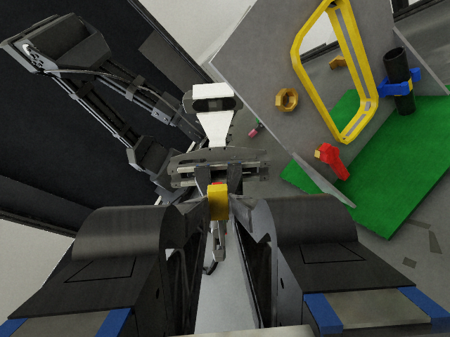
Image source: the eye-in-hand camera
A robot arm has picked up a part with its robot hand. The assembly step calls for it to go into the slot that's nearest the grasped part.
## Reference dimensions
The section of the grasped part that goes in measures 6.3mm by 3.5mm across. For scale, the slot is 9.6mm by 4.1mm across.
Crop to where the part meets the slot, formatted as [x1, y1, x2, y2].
[160, 200, 260, 300]
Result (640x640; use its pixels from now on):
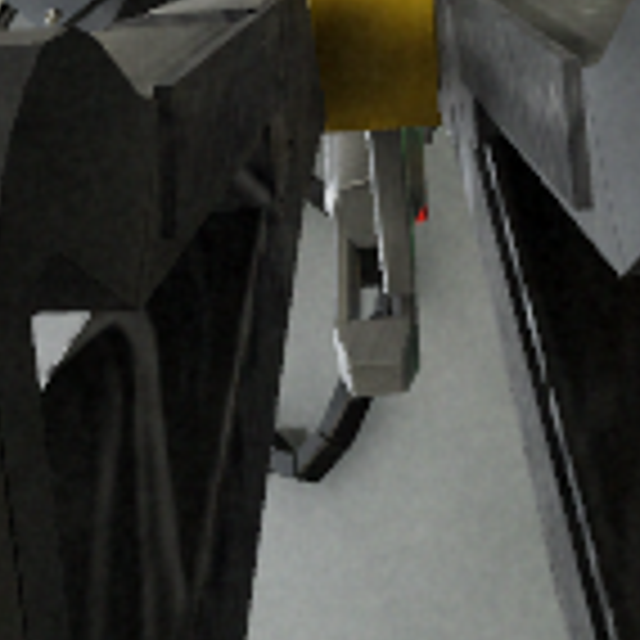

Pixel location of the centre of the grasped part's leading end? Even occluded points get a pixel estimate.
(401, 283)

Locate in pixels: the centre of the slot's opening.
(373, 275)

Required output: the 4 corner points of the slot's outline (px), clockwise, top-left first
(353, 240), (392, 237), (394, 313), (353, 316)

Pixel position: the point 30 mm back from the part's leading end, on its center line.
(380, 71)

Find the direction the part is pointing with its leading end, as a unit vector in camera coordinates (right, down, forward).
[0.06, 0.90, 0.43]

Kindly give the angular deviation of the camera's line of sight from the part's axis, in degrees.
41 degrees

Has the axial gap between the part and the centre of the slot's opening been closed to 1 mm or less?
yes

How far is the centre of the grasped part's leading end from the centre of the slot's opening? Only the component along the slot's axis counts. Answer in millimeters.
0.6 mm

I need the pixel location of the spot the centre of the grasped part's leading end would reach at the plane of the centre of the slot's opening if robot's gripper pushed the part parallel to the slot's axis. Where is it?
(401, 287)

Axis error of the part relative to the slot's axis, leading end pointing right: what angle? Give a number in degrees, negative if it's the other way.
-1

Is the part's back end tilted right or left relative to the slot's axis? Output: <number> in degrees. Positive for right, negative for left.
1

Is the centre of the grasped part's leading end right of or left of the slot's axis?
right

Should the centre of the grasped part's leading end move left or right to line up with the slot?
left

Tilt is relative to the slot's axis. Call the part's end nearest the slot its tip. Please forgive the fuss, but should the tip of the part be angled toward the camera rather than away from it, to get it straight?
No

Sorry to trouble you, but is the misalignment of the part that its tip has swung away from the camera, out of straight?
No
